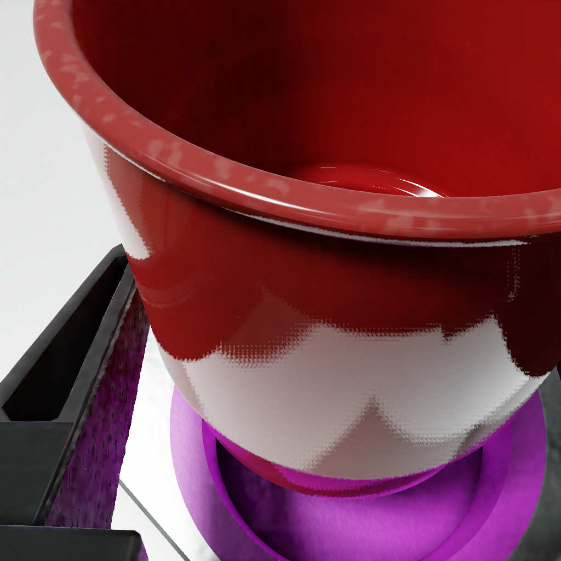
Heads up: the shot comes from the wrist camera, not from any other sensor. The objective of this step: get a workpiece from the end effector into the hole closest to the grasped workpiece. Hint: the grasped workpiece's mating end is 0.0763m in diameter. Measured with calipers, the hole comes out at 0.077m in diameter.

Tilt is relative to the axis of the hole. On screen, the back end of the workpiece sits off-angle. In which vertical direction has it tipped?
Up
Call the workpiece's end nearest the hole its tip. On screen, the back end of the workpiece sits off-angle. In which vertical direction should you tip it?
Down
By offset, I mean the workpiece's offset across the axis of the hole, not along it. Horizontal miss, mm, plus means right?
-4.9 mm
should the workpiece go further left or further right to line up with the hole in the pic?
further right
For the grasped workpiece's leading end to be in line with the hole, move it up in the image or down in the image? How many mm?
down, 11.2 mm
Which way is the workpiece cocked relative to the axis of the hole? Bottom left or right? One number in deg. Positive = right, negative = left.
-2.0
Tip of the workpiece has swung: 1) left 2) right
1
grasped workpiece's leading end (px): (336,352)
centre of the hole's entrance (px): (354,412)
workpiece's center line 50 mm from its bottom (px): (360,200)
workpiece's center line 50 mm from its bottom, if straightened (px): (353,261)
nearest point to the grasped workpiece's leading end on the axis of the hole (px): (360,399)
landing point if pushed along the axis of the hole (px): (333,368)
